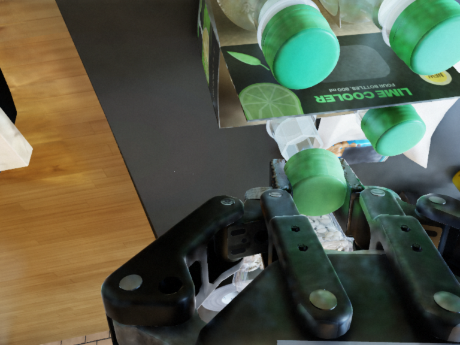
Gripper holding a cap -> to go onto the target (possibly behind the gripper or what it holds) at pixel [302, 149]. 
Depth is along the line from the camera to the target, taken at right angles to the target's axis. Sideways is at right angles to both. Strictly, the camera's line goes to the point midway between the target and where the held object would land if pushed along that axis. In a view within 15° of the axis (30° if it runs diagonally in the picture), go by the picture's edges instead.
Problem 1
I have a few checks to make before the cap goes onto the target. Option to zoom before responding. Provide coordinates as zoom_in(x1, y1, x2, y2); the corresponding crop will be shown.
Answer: zoom_in(240, 120, 360, 240)
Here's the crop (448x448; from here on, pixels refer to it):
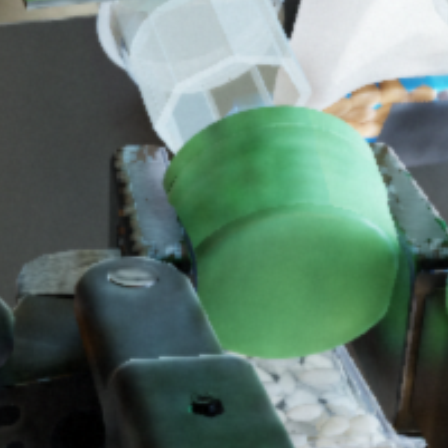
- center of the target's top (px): (233, 110)
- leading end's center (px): (267, 188)
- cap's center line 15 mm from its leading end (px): (287, 275)
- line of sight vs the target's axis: 51°
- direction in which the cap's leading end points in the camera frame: [0.03, -0.66, 0.75]
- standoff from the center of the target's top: 14 mm
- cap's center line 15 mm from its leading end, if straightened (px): (308, 287)
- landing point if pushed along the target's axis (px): (233, 107)

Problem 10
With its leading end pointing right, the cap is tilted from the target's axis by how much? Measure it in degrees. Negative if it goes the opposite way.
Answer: 7

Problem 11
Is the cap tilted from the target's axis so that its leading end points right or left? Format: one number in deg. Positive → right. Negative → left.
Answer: 7

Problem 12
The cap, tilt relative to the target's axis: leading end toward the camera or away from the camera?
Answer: away

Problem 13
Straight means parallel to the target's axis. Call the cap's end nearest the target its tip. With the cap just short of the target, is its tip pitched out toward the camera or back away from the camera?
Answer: Back away from the camera

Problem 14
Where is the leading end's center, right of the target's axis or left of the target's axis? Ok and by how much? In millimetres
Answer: 0 mm
